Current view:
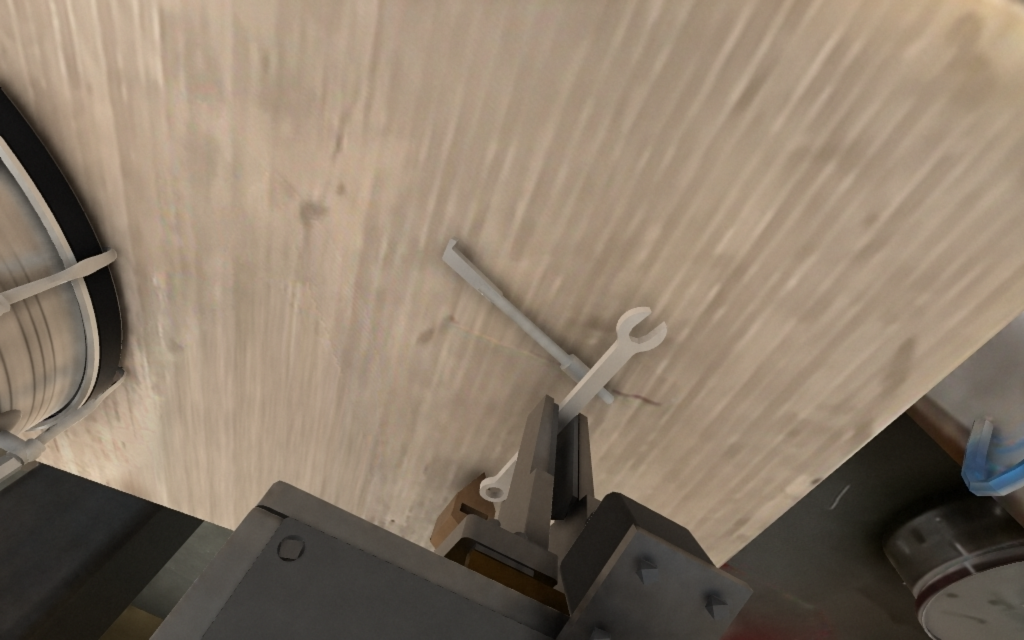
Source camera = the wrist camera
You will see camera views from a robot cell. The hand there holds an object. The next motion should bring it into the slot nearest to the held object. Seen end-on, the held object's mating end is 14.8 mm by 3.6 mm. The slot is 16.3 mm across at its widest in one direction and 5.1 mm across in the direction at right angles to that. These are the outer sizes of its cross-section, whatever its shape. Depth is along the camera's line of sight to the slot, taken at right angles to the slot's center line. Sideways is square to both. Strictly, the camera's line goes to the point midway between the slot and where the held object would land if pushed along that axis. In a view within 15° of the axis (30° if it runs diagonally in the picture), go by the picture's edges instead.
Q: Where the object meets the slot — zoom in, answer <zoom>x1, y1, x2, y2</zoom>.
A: <zoom>420, 440, 520, 540</zoom>
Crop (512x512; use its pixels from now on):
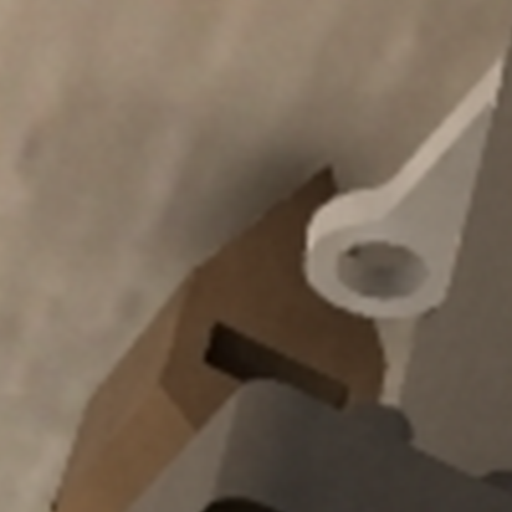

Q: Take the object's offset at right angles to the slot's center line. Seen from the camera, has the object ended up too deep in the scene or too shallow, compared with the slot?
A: Too shallow

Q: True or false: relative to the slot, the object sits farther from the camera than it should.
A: False

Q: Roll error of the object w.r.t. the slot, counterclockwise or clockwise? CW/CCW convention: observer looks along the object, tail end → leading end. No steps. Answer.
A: counterclockwise

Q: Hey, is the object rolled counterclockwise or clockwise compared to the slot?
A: counterclockwise

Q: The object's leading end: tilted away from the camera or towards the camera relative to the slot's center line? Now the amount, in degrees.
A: 0 deg

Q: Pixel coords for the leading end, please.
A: [347, 293]

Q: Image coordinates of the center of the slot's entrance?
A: [277, 374]

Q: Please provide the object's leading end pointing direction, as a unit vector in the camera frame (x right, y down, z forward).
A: [-0.49, 0.72, 0.49]

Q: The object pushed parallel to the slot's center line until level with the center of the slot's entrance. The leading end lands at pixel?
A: [261, 391]

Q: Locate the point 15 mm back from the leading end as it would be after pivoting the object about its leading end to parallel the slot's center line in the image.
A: [419, 211]
